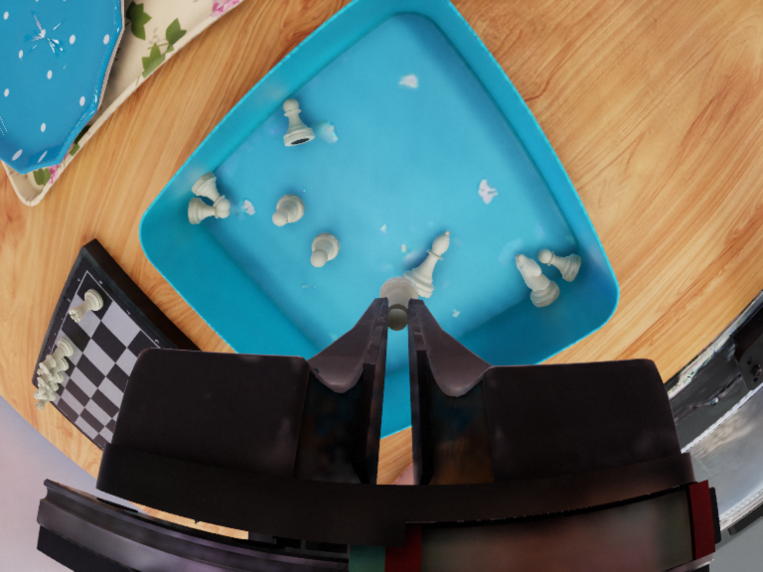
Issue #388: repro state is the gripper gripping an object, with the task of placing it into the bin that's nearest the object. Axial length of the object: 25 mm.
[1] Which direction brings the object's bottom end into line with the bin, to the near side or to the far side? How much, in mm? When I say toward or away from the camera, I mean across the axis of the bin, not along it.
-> near side, 6.1 mm
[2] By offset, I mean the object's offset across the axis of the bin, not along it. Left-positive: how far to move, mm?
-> 13.6 mm
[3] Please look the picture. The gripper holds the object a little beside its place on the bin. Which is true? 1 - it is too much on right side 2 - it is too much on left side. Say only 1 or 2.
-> 1
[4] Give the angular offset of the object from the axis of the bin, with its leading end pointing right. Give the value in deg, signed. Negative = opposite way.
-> 0
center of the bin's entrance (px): (371, 269)
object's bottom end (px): (399, 293)
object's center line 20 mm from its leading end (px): (397, 319)
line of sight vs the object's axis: 30 degrees
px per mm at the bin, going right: 2.3
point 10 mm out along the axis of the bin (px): (368, 280)
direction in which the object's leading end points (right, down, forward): [0.08, -0.48, 0.87]
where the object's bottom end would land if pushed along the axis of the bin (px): (399, 287)
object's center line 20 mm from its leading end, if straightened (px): (396, 318)
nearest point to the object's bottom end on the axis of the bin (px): (369, 274)
